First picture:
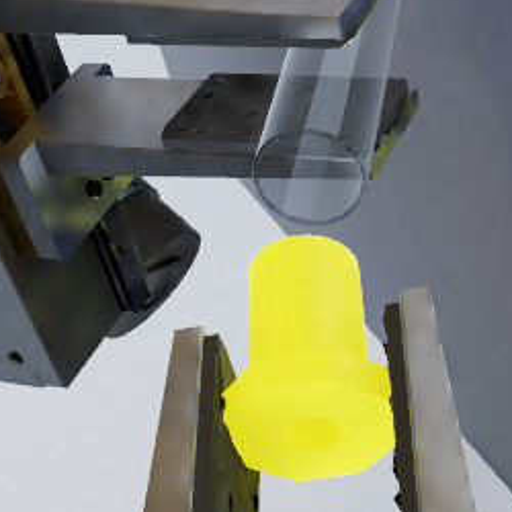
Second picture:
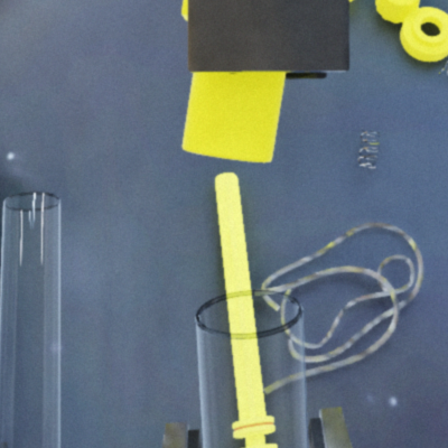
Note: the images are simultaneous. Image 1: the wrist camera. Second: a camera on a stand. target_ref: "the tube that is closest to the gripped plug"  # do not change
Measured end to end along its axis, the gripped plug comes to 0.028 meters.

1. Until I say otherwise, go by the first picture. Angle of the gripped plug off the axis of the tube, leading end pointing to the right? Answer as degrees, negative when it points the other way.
-13
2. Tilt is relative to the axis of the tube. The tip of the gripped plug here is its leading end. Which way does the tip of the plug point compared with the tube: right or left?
Left
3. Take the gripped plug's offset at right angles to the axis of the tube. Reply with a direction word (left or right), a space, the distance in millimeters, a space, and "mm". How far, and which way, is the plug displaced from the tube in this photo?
right 2 mm
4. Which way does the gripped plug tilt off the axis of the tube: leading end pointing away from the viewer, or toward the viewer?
toward
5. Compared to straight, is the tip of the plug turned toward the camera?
Yes
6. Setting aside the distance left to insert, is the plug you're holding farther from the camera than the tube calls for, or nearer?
Nearer
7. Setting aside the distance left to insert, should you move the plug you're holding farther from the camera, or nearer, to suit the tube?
Farther
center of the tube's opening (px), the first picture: [309, 179]
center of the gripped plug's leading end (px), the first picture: [303, 270]
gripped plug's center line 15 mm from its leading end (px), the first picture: [308, 353]
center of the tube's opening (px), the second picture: [249, 310]
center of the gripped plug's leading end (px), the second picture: [226, 155]
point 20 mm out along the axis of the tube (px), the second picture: [243, 199]
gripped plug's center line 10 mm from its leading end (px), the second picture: [235, 99]
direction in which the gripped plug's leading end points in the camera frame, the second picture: [-0.15, 0.99, -0.09]
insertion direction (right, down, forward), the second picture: [0.04, 1.00, 0.08]
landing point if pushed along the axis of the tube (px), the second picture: [234, 303]
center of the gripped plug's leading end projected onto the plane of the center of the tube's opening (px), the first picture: [328, 164]
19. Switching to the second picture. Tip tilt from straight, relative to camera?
9° toward the camera.
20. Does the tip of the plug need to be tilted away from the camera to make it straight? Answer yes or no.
yes
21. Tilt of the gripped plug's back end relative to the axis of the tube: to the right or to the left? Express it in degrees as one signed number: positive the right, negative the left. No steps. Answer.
12
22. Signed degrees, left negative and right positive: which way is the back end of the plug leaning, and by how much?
+12°
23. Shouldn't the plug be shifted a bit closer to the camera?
Yes
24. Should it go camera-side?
Yes.
